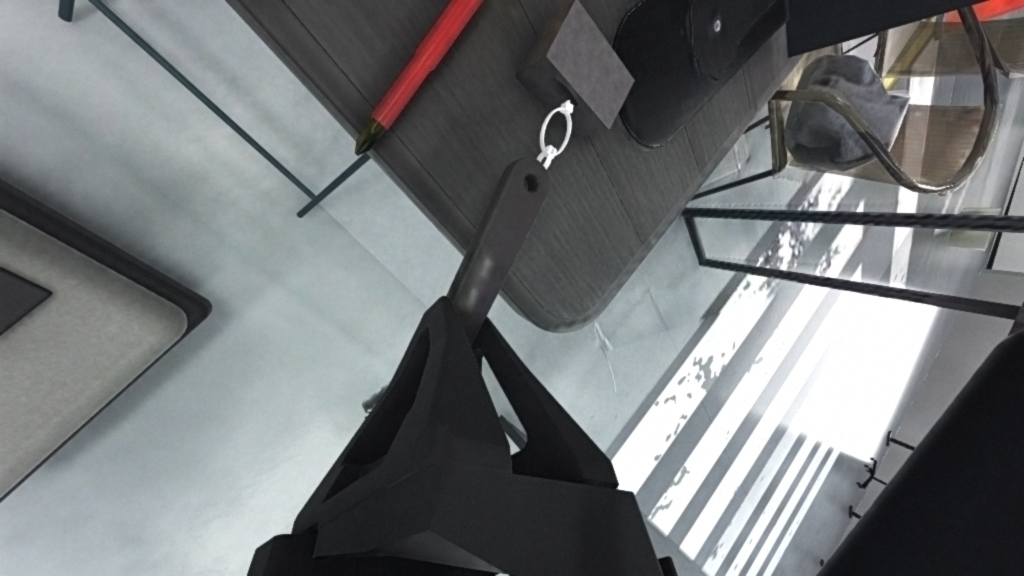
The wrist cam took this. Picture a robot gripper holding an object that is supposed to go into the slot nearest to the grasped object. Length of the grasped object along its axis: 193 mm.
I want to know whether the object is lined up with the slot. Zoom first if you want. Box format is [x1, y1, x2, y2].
[460, 50, 640, 230]
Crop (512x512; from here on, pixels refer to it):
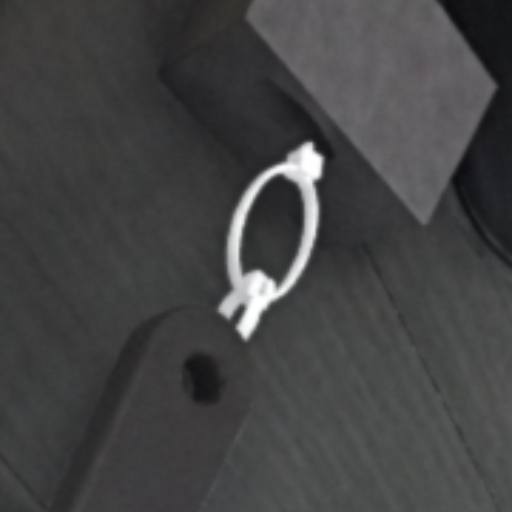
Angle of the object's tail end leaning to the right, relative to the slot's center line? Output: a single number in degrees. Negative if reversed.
2
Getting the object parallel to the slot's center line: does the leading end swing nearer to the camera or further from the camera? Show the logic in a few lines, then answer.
If it were straight, the object would be seen about 57° from end-on
It's seen about 53° from end-on
Its tail end leans 57 - 53 = 4° nearer to the camera, so its leading end points further from the camera
Final answer: Nearer
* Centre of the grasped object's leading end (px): [312, 149]
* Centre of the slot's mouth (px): [295, 121]
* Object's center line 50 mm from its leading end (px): [189, 410]
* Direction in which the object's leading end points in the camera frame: [0.41, -0.90, 0.11]
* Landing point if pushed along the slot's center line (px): [319, 134]
